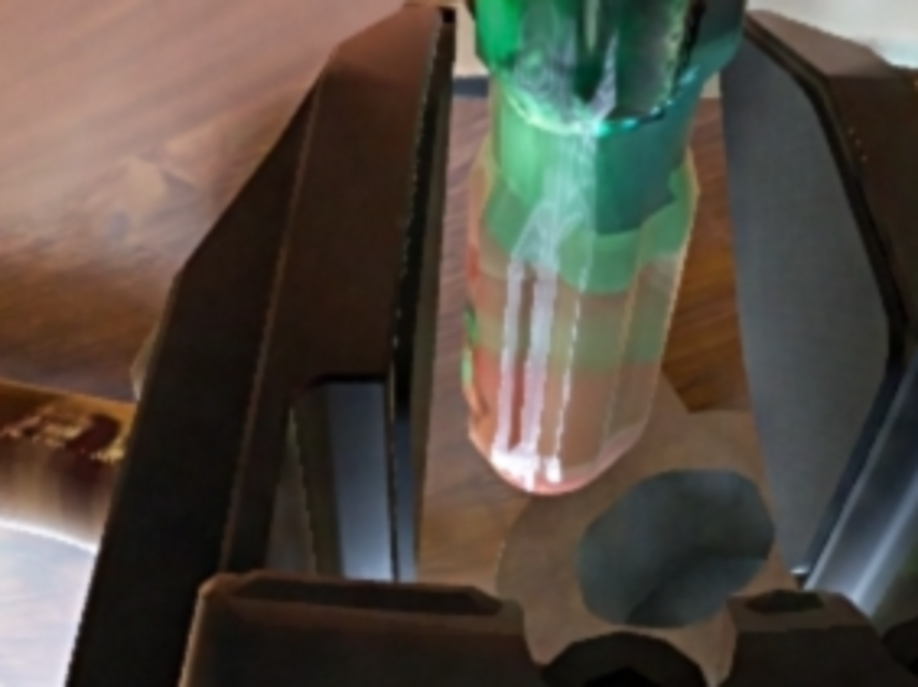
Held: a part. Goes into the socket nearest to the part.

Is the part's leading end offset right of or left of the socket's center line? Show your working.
Leading end at [549, 446], socket at [673, 545]
Gap along the axis ≈ 20.6 mm
Pushed straight in, it lands at [596, 540]
Its miss has a component of 66.6 px left
Scale that way ≈ 7.45 px/mm
Offset = 66.6 / 7.45 = 8.9 mm
So: Left

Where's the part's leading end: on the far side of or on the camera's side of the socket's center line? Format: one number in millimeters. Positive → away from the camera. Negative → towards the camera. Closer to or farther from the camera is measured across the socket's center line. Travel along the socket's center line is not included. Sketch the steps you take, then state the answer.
Leading end at [549, 446], socket at [673, 545]
Gap along the axis ≈ 20.6 mm
Pushed straight in, it lands at [596, 540]
Its miss has a component of 36.3 px away from the camera
Scale that way ≈ 5.39 px/mm
Offset = 36.3 / 5.39 = 6.7 mm
So: 6.7

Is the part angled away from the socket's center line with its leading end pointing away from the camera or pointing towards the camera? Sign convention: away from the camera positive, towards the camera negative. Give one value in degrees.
16

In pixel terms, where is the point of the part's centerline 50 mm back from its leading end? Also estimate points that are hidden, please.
[590, 155]

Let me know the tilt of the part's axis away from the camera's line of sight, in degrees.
35°
